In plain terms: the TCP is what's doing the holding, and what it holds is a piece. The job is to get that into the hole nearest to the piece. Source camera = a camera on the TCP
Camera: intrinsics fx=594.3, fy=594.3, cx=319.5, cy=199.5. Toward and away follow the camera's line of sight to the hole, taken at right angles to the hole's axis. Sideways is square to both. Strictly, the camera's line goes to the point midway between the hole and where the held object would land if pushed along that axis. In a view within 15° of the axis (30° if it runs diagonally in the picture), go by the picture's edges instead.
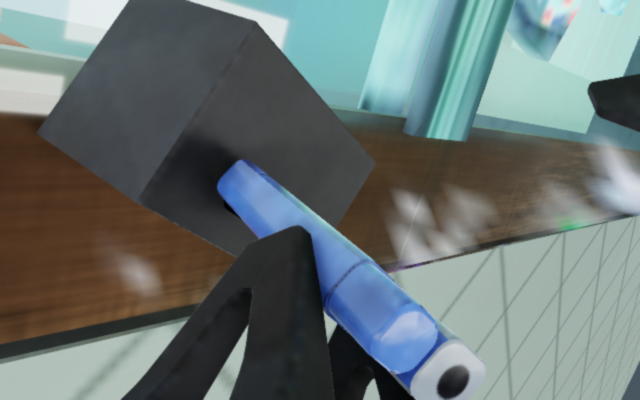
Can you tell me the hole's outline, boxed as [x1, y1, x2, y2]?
[218, 159, 295, 238]

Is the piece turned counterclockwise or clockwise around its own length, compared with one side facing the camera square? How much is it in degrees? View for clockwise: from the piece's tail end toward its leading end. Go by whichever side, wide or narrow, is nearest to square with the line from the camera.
1 degree counterclockwise

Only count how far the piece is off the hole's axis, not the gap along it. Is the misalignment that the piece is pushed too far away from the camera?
No

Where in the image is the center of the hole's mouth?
(259,201)

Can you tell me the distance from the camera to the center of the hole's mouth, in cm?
18.0 cm

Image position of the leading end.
(258,199)

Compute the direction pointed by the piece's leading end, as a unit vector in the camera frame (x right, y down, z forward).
[-0.41, -0.31, 0.86]

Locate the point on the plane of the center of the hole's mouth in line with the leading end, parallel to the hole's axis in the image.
(231,183)

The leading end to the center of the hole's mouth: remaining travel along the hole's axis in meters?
0.012 m

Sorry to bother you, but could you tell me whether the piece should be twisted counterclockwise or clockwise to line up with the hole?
Counterclockwise

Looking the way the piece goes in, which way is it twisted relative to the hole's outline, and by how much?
Clockwise, 6°

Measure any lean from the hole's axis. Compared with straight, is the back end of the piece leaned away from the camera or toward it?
Toward the camera

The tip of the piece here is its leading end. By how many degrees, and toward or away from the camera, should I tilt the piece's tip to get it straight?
23 degrees, toward the camera.
